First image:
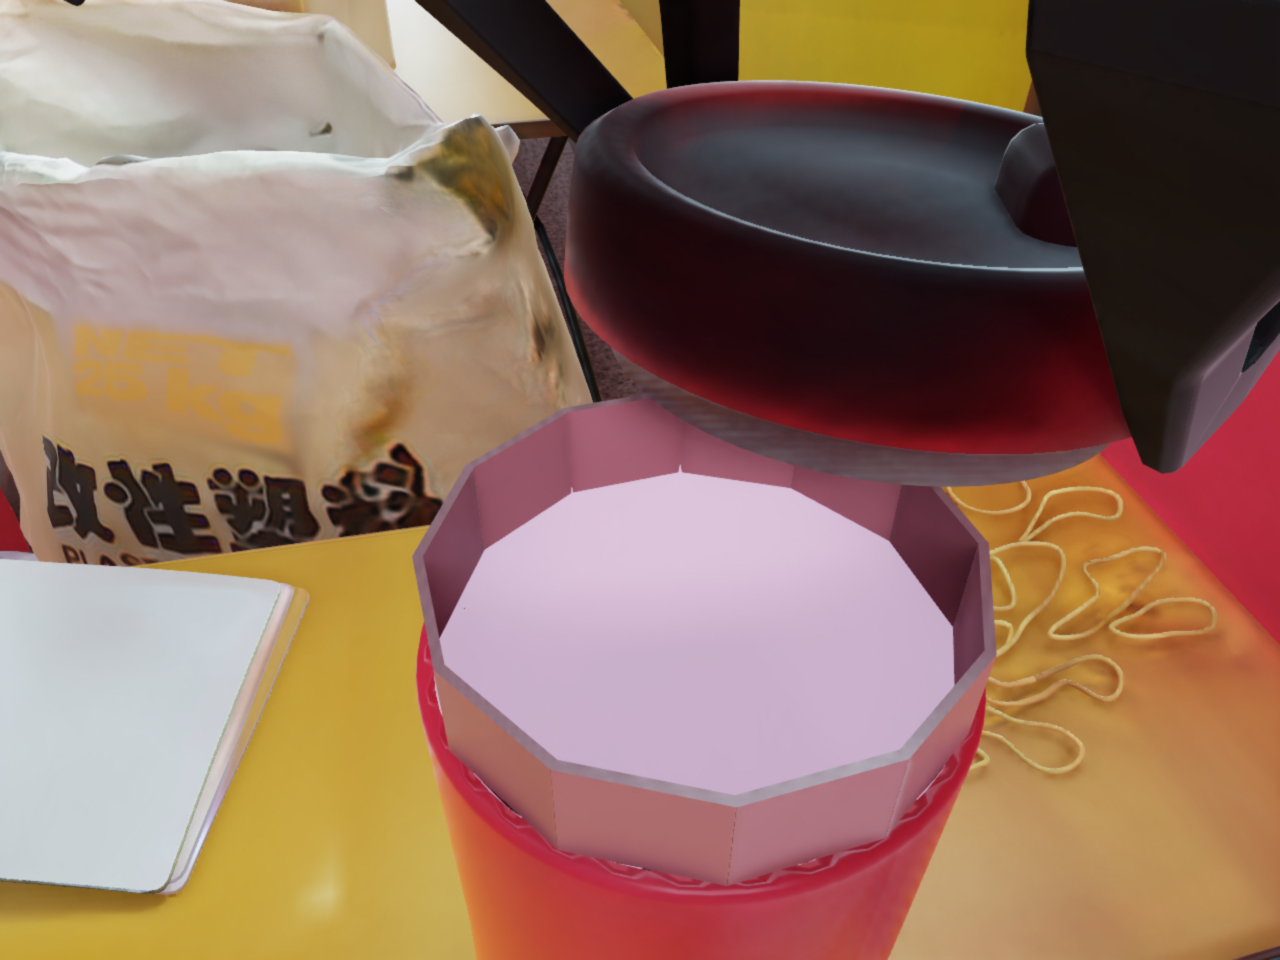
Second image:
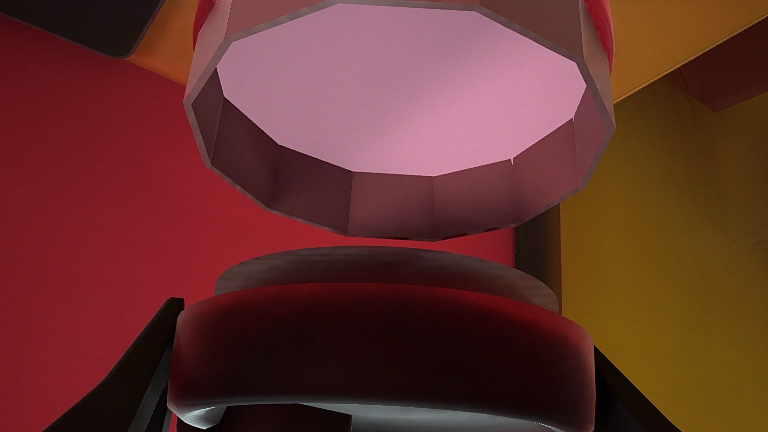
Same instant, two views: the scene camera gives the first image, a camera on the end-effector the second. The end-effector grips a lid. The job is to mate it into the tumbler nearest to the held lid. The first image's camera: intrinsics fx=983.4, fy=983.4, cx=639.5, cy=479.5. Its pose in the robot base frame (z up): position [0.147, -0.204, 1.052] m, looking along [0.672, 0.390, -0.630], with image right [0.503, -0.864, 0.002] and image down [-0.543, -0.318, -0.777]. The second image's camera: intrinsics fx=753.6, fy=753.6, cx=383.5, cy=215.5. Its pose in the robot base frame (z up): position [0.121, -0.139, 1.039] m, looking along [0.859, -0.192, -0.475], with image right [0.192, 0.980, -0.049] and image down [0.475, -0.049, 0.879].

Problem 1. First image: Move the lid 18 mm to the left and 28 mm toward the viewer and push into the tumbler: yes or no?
No. Swing the lid's back end 4° to the left and 5° toward the viewer, pivoting on its leading end. Then make that move, and push it straight in.
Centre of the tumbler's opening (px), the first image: (703, 550)
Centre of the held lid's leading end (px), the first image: (859, 345)
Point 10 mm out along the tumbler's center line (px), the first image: (706, 493)
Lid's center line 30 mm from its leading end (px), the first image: (910, 131)
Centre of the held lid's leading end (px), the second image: (385, 301)
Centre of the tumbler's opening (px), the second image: (397, 147)
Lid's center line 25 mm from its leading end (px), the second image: (378, 422)
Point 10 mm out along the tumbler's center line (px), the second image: (394, 193)
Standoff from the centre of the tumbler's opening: 17 mm
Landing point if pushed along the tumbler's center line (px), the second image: (389, 229)
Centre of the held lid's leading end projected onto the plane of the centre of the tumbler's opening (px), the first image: (843, 443)
